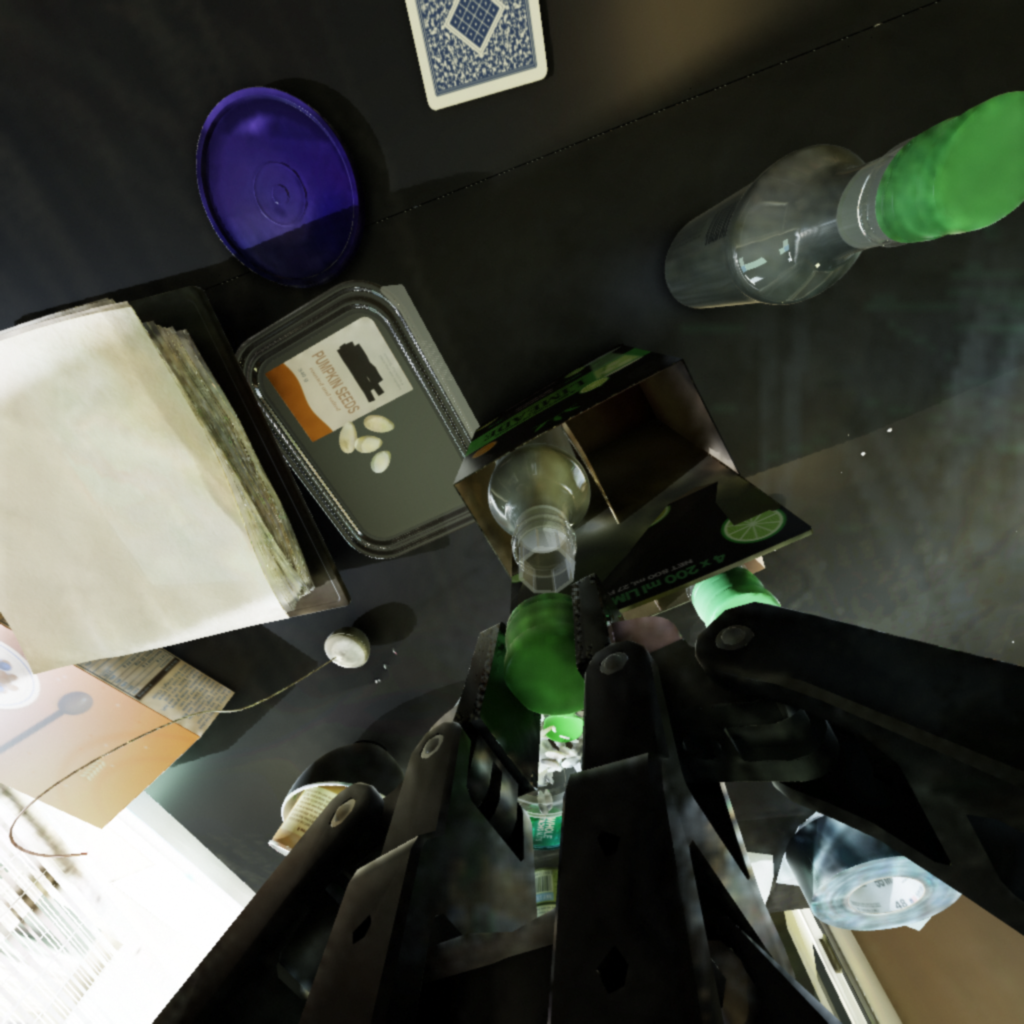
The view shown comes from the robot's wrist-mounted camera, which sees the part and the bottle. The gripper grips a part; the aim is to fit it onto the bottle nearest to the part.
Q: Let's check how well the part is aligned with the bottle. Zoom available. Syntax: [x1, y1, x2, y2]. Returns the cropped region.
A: [410, 490, 640, 720]
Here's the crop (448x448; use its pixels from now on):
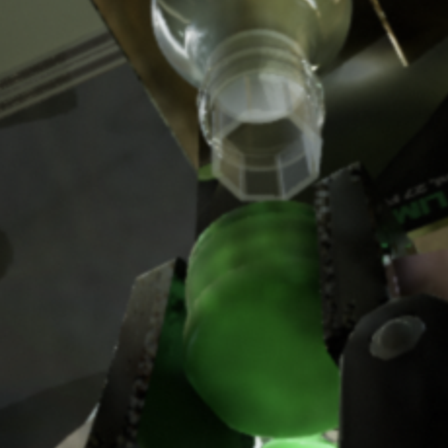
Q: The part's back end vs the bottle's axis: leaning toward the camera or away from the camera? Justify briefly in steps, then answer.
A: Leading end at (276, 273)
10 mm back along its center line: (281, 323)
If it were straight, that would be at (281, 326)
The difference has a component of 2.1 px toward the camera
At about 5.86 px/mm, that's 2.1 / 5.86 = 0.4 mm
Its back end leans asin(0.4 / 10) = 2° that way, so its leading end points away from the camera
Answer: toward
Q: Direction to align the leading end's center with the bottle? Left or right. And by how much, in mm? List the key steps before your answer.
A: Leading end at (276, 273), bottle at (266, 157)
Gap along the axis ≈ 30.2 mm
Pushed straight on, it lands at (264, 157)
Its miss has a component of 2.2 px left
Scale that way ≈ 5.69 px/mm
Offset = 2.2 / 5.69 = 0.4 mm
Answer: 0.4 mm right
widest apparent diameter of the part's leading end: 178 px
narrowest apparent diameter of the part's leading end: 144 px
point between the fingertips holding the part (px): (285, 271)
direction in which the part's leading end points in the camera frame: [0.02, -0.38, 0.92]
